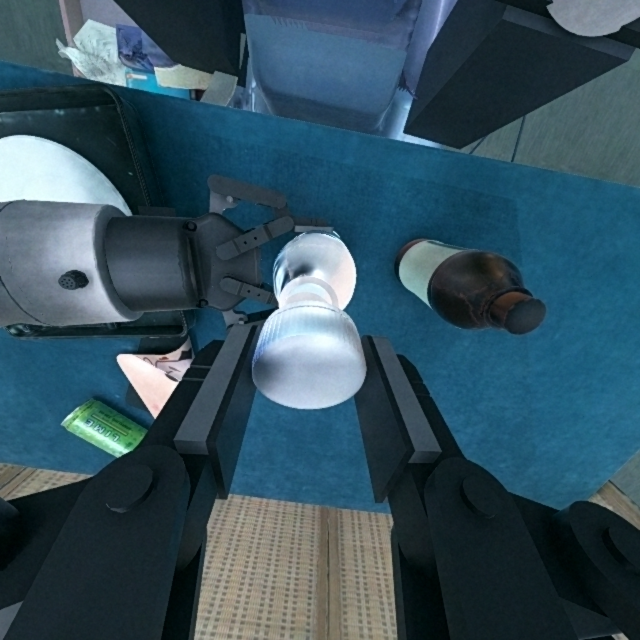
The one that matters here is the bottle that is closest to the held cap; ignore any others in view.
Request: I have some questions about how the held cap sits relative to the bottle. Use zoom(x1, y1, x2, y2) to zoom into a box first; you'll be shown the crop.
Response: zoom(250, 240, 450, 440)
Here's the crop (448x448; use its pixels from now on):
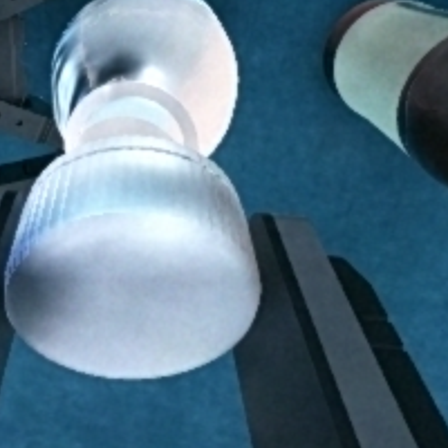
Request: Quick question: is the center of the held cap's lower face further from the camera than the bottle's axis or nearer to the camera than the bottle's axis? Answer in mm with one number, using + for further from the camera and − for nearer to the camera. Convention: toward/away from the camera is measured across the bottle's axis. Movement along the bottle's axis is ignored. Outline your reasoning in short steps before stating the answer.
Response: Leading end at (134, 222), bottle at (125, 174)
Gap along the axis ≈ 31.1 mm
Pushed straight on, it lands at (144, 151)
Its miss has a component of 26.3 px nearer to the camera
Scale that way ≈ 4.46 px/mm
Offset = 26.3 / 4.46 = 5.9 mm
=> -5.9
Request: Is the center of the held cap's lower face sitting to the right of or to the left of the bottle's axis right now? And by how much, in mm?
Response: Right, 3.0 mm
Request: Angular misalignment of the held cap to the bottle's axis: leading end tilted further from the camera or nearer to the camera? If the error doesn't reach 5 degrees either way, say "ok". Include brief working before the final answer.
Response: If it were straight, the held cap would be seen about 28° from end-on
It's seen about 44° from end-on
Its tail end leans 44 - 28 = 16° further from the camera, so its leading end points nearer to the camera
=> Nearer
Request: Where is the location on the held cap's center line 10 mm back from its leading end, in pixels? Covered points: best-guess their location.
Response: (133, 272)
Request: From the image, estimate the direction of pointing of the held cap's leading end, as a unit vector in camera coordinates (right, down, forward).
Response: [-0.02, -0.63, 0.78]
